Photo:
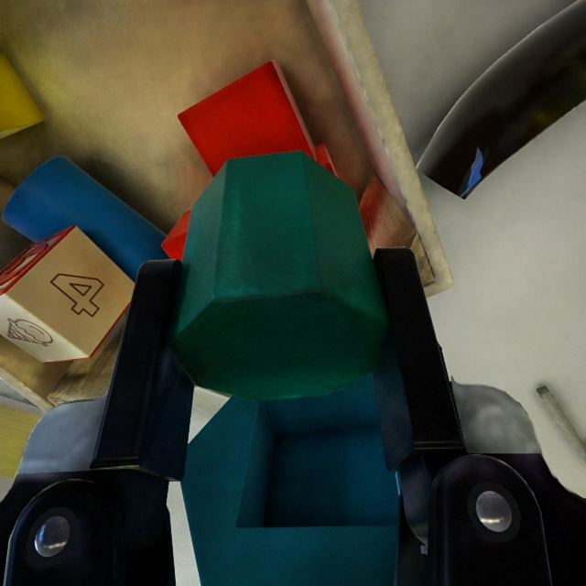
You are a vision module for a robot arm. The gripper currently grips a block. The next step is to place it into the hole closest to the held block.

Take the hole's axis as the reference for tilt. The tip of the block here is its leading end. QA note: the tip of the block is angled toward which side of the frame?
Left
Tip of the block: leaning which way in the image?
Left
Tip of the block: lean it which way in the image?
Right
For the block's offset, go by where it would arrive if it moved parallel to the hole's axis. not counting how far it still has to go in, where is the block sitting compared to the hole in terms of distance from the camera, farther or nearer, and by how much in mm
farther, 8.2 mm
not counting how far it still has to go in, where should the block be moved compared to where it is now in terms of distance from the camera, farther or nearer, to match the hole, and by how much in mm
nearer, 8.2 mm
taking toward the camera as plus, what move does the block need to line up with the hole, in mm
+8.2 mm
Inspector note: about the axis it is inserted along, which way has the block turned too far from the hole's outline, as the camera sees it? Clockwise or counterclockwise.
counterclockwise
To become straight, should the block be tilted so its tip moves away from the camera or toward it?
It should be tilted so its tip moves toward the camera.
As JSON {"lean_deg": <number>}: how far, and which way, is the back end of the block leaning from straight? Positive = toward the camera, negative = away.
{"lean_deg": 19.2}
